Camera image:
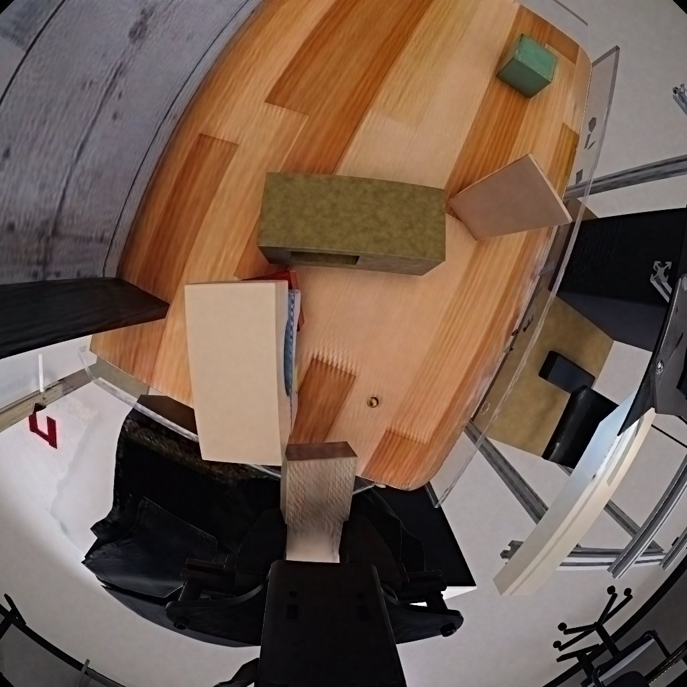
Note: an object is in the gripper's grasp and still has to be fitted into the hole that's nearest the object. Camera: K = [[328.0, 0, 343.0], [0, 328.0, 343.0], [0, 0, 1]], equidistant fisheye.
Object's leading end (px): (319, 450)
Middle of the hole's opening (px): (322, 258)
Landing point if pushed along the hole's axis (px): (333, 249)

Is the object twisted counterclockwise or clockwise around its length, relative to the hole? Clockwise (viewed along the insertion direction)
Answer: Clockwise

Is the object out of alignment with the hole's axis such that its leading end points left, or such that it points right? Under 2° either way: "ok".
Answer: ok

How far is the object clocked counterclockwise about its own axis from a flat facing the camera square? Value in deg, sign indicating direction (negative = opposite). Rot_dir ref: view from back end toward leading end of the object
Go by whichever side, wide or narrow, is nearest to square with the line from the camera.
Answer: -17

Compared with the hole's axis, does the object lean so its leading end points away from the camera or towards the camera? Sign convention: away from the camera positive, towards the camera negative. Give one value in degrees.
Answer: -11

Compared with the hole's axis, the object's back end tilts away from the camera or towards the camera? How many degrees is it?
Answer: Away, 11°

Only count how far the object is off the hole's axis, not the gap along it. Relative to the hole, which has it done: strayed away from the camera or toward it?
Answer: toward

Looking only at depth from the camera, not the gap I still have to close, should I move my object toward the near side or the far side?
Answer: Toward the far side.

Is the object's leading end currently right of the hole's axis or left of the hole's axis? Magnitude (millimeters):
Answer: Right, 4 mm

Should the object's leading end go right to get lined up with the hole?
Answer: No

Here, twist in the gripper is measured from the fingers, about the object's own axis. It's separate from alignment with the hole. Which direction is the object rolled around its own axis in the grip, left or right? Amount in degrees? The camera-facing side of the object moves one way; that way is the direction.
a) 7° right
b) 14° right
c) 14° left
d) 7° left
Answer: b
